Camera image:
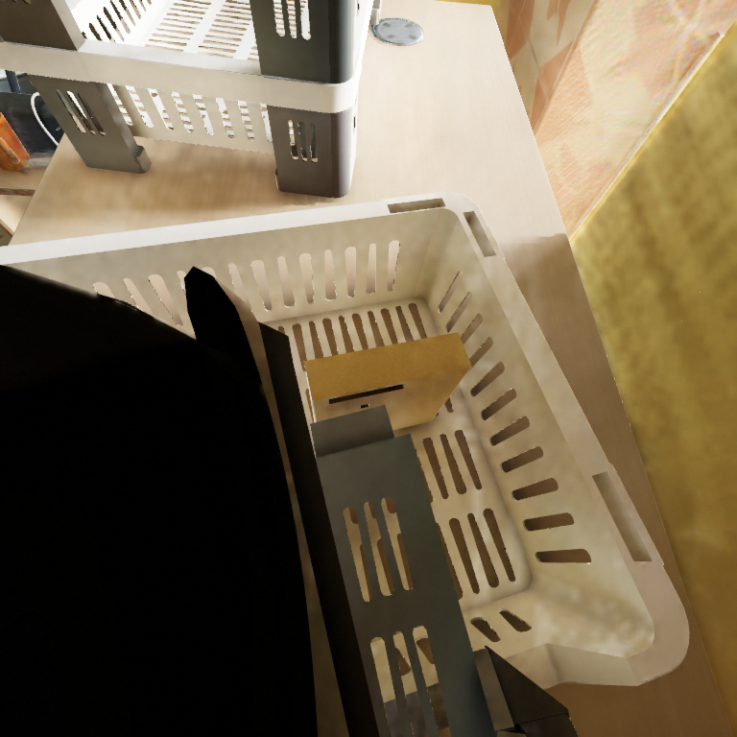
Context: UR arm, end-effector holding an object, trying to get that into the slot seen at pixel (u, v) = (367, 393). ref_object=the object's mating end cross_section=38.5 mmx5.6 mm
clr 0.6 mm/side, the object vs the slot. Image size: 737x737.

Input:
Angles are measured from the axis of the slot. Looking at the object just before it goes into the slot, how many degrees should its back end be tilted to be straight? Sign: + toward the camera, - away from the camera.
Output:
+3°
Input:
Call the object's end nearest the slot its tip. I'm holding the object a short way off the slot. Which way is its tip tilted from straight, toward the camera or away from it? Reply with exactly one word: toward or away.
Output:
toward
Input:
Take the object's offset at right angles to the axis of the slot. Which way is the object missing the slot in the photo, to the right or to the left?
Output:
It's missing it to the left.
